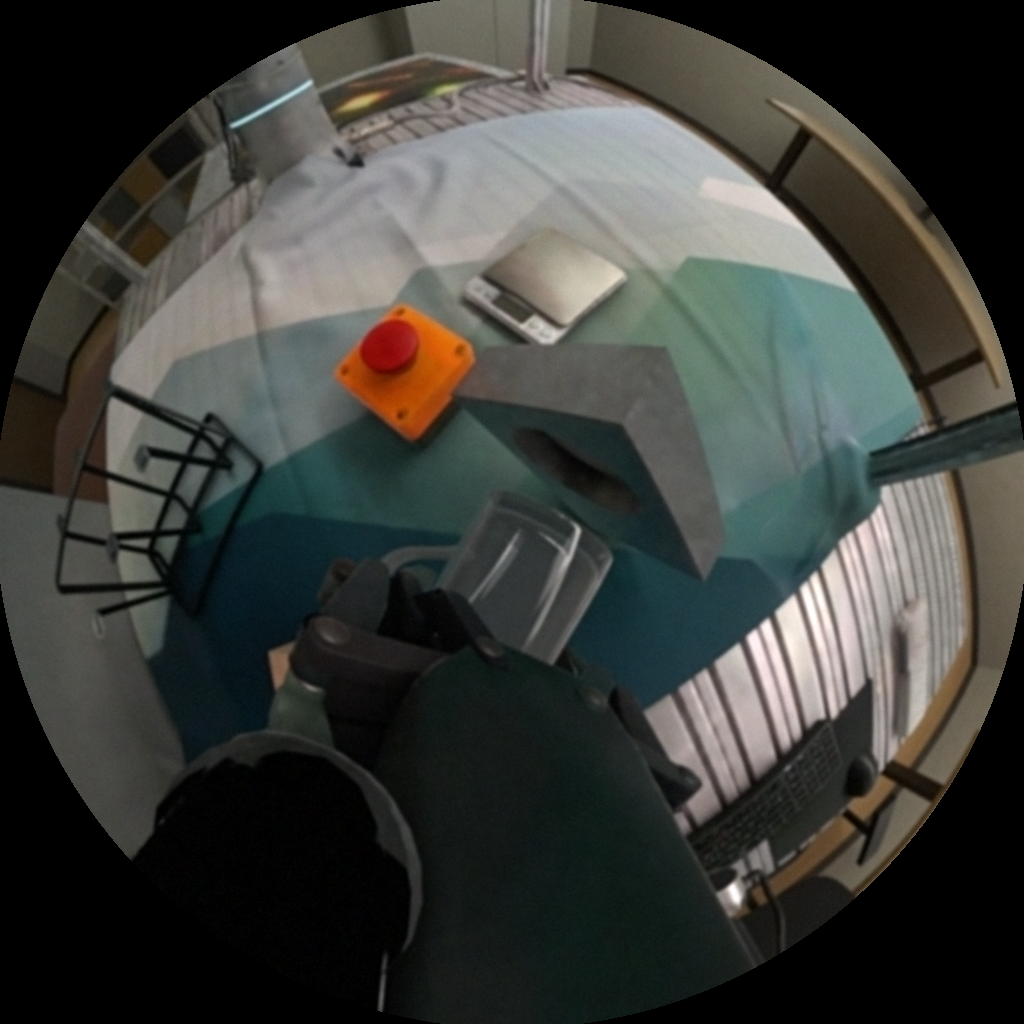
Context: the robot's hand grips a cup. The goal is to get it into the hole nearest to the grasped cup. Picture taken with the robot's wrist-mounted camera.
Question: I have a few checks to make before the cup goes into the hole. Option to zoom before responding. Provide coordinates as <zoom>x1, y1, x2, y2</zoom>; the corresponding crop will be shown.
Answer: <zoom>400, 310, 770, 680</zoom>
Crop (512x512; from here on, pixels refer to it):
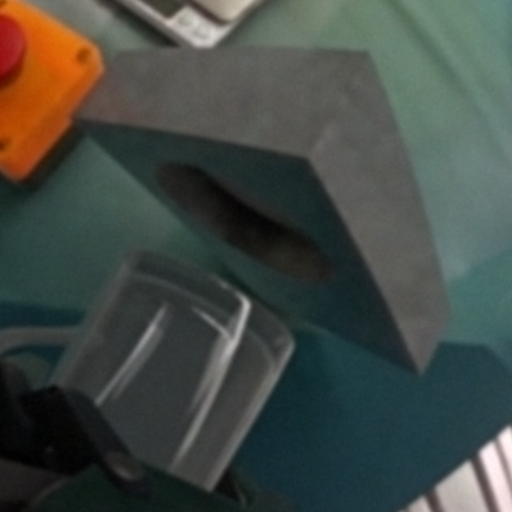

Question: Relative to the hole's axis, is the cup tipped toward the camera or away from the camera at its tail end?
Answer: toward

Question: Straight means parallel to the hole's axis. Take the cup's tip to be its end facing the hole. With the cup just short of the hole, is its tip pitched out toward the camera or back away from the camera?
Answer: Back away from the camera

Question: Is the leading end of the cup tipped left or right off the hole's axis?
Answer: left

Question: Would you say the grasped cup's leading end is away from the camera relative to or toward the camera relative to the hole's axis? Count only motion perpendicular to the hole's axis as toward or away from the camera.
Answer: away

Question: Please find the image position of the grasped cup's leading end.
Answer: (207, 301)

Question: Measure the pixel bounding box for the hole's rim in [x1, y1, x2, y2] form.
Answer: [153, 161, 335, 284]

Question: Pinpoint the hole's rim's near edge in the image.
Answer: (258, 197)

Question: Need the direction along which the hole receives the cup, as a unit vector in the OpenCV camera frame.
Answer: [0.54, -0.84, 0.07]

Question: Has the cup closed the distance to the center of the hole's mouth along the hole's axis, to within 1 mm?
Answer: no

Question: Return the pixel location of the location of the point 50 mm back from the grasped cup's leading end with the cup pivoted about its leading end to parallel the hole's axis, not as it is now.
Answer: (133, 416)

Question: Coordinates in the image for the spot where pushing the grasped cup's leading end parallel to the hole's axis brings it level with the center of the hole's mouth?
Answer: (245, 241)

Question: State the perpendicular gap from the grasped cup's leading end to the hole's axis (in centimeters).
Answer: 1.59 cm
